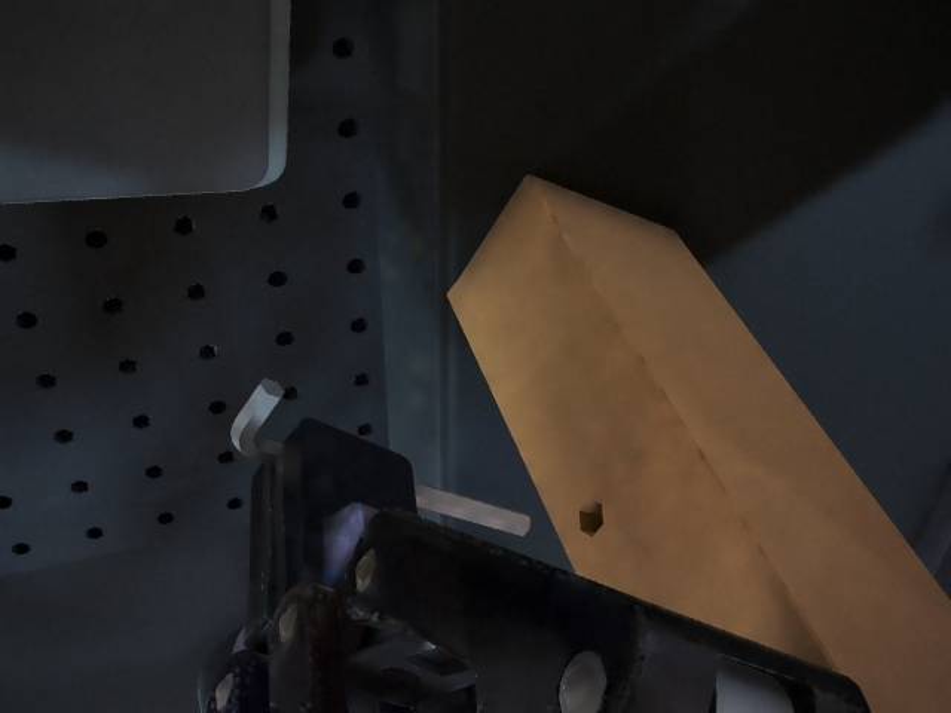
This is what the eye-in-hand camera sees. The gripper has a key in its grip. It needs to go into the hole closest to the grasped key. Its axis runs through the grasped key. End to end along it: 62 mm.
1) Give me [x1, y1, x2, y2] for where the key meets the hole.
[380, 350, 700, 670]
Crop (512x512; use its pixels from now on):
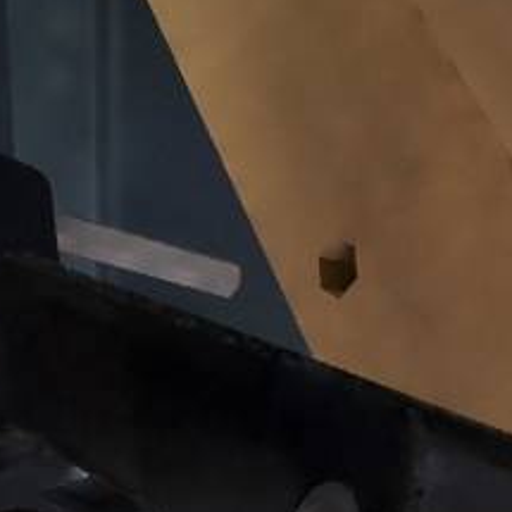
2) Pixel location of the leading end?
(229, 279)
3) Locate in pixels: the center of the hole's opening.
(337, 267)
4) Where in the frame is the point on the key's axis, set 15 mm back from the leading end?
(127, 249)
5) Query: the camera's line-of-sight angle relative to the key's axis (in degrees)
52
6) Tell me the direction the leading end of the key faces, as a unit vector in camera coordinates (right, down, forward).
[0.78, 0.31, 0.54]
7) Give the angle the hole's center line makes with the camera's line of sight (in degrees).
50
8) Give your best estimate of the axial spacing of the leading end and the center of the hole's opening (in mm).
15.4
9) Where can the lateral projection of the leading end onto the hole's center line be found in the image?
(237, 249)
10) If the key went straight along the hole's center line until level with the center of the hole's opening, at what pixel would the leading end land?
(329, 296)
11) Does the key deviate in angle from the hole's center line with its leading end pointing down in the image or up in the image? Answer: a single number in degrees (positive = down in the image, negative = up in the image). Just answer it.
6
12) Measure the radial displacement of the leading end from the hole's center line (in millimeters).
3.7
